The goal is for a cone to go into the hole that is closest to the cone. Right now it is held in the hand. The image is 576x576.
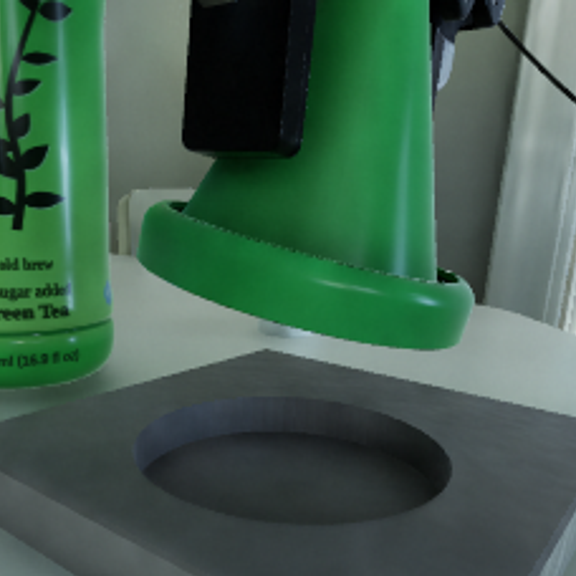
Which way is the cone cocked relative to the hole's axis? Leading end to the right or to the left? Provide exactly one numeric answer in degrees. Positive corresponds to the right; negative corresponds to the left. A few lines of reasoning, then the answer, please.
Leading end at (298, 292)
50 mm back along its center line: (366, 41)
If it were straight, that would be at (313, 35)
The difference has a component of 53.5 px to the right
At about 5.22 px/mm, that's 53.5 / 5.22 = 10.2 mm
Its upper end leans asin(10.2 / 50) = 12° that way, so its leading end points to the left
Final answer: -12
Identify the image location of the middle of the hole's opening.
(290, 445)
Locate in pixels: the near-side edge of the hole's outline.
(286, 523)
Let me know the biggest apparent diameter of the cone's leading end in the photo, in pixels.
334 px
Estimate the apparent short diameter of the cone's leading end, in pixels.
58 px
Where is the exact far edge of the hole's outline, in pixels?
(293, 397)
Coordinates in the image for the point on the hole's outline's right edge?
(447, 455)
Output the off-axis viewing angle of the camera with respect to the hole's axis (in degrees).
68 deg
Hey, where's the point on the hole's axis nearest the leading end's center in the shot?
(299, 292)
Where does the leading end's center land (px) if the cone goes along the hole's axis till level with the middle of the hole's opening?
(289, 444)
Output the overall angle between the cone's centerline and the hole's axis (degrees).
12 deg
